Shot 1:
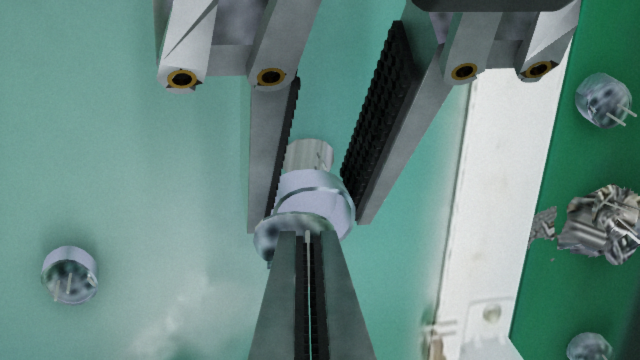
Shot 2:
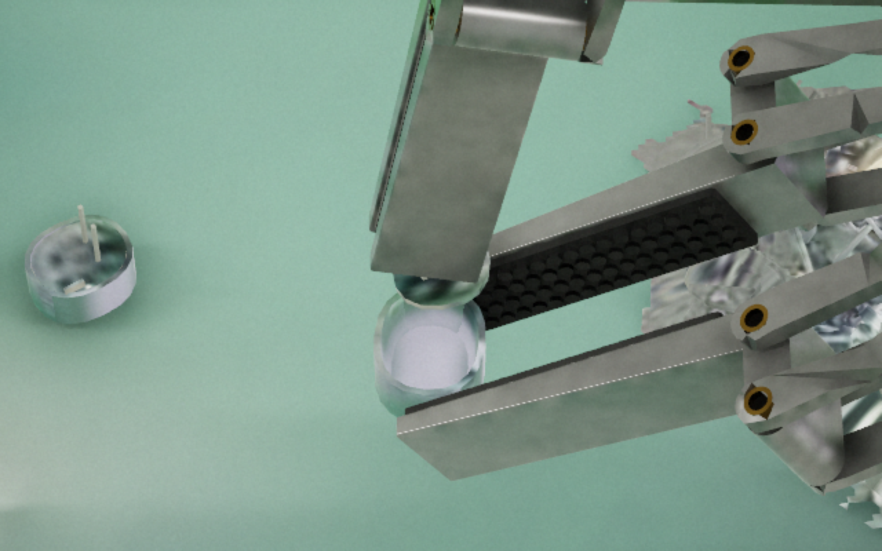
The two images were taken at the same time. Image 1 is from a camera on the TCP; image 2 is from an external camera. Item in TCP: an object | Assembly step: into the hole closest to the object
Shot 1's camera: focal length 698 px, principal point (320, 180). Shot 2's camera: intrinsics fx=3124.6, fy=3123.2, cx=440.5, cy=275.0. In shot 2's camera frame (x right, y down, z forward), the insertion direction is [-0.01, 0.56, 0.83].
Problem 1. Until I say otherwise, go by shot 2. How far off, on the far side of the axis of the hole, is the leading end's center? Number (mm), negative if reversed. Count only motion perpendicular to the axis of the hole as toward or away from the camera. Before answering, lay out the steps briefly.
Shot 2: leading end at (441, 267), hole at (430, 339)
Shot 1: leading end at (294, 238), hole at (314, 218)
Let g be the gap along the axis, d the offset away from shot 2's camera, and s the offset to the right in shot 2
s ≈ 2.1 mm
In shot 2 it looks 14.8 mm out along the axis: 0.54 g + 0.84 d = 14.8
In shot 1 it looks 3.1 mm out along the axis: 0.54 g - 0.31 d - 0.78 s = 3.1
Solving: g = 13.8 mm, d = 8.7 mm
So: 8.7

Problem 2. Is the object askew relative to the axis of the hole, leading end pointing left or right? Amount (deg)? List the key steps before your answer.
Leading end at (441, 267)
10 mm back along its center line: (434, 232)
If it were straight, that would be at (441, 239)
The difference has a component of 7.3 px left
At about 4.98 px/mm, that's 7.3 / 4.98 = 1.5 mm
Its rear end leans asin(1.5 / 10) = 9° that way, so its leading end points right
So: 9 degrees right

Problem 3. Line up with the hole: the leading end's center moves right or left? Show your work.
Leading end at (441, 267), hole at (430, 339)
Gap along the axis ≈ 13.8 mm
Pushed straight in, it lands at (440, 304)
Its miss has a component of 10.2 px right
Scale that way ≈ 4.85 px/mm
Offset = 10.2 / 4.85 = 2.1 mm
So: Left

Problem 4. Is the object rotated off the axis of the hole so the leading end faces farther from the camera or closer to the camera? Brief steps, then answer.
If it were straight, the object would be seen about 34° from end-on
It's seen about 45° from end-on
Its rear end leans 45 - 34 = 11° farther from the camera, so its leading end points closer to the camera
So: Closer
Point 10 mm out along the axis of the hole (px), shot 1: (321, 235)
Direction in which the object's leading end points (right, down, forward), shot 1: [-0.03, -0.58, 0.81]
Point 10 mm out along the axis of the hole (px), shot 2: (430, 313)
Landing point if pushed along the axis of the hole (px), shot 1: (286, 214)
